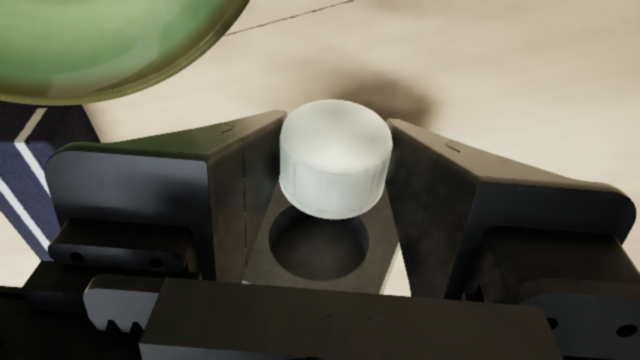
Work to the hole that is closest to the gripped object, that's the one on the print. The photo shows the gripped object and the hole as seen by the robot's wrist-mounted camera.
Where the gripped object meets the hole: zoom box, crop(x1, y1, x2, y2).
crop(190, 100, 450, 360)
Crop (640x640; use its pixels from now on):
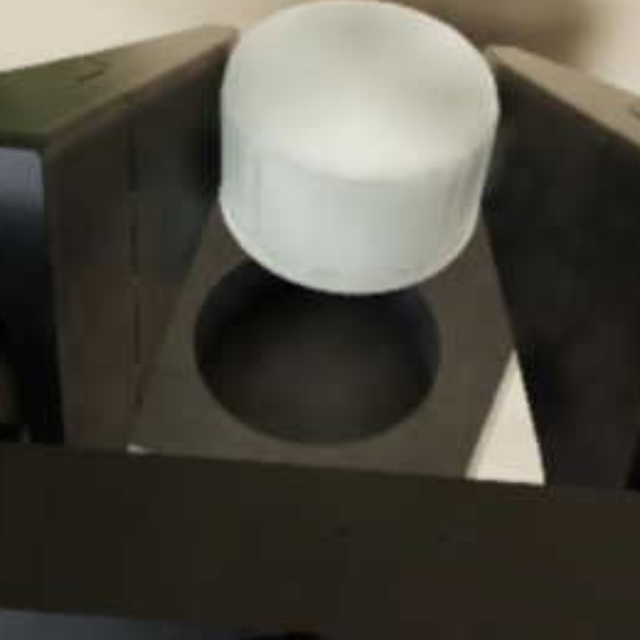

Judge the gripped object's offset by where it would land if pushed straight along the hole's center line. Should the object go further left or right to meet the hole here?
left

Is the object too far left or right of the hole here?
right

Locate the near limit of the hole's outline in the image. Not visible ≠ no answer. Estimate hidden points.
(306, 445)

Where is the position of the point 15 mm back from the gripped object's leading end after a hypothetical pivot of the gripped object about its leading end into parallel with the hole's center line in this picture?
(358, 106)

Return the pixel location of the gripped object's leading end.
(349, 194)

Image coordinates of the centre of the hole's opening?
(317, 338)

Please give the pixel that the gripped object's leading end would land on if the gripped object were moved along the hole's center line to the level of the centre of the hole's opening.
(332, 350)

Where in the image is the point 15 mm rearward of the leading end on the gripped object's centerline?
(358, 108)

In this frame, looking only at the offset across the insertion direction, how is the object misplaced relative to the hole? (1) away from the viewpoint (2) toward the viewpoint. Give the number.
2

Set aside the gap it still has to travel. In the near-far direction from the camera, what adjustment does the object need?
Move it farther from the camera.

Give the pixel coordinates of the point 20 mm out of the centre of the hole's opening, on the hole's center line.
(325, 249)

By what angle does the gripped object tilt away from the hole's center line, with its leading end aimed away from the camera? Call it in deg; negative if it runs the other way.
+1
